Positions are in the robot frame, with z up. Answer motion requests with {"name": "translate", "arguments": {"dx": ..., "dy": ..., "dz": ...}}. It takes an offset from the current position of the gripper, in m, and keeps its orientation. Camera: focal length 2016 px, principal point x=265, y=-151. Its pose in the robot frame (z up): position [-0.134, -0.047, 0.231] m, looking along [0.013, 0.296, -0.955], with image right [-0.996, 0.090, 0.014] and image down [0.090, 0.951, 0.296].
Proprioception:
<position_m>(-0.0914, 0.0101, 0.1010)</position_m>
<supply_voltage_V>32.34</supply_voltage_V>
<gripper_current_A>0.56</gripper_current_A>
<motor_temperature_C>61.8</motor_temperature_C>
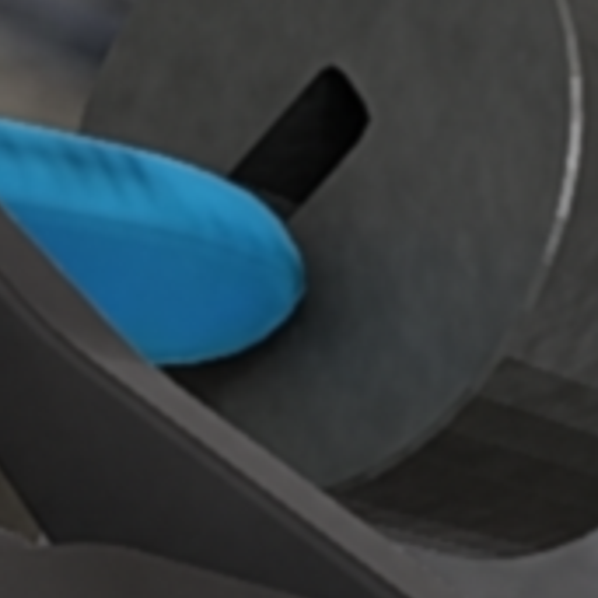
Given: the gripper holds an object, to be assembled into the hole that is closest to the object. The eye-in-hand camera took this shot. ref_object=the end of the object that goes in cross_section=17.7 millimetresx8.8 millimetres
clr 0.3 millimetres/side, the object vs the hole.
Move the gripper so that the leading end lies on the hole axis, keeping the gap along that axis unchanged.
{"name": "translate", "arguments": {"dx": -0.0026, "dy": -0.0095, "dz": -0.0083}}
